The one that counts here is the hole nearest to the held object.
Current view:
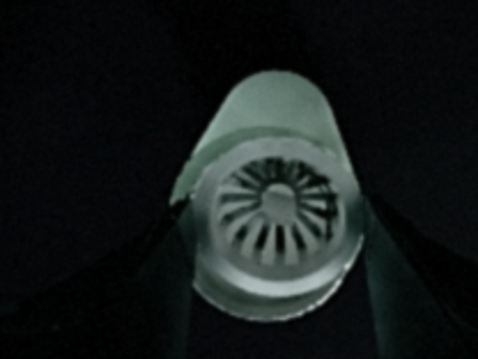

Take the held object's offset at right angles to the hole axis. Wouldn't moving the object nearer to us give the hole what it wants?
No

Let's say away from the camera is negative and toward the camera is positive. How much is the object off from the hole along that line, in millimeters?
+15.7 mm

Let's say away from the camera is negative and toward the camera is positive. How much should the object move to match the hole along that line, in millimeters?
-15.7 mm

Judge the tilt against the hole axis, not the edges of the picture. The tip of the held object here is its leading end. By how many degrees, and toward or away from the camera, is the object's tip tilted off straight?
4.1 degrees, toward the camera.

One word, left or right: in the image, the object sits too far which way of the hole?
right

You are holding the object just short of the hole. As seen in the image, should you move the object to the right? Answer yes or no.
No
